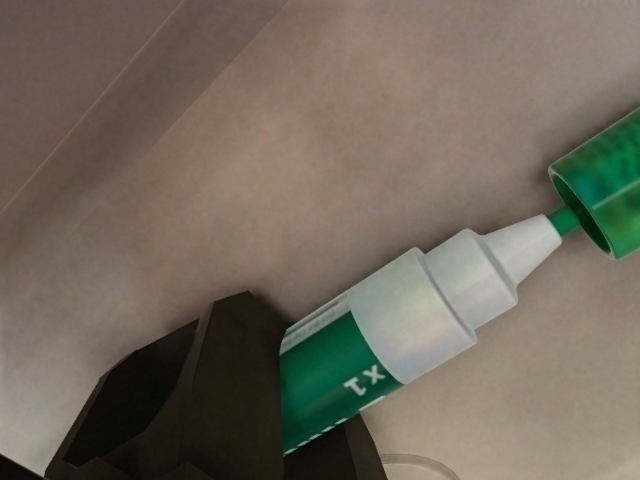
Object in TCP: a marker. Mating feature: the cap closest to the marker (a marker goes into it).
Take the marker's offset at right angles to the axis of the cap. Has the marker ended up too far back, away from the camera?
No
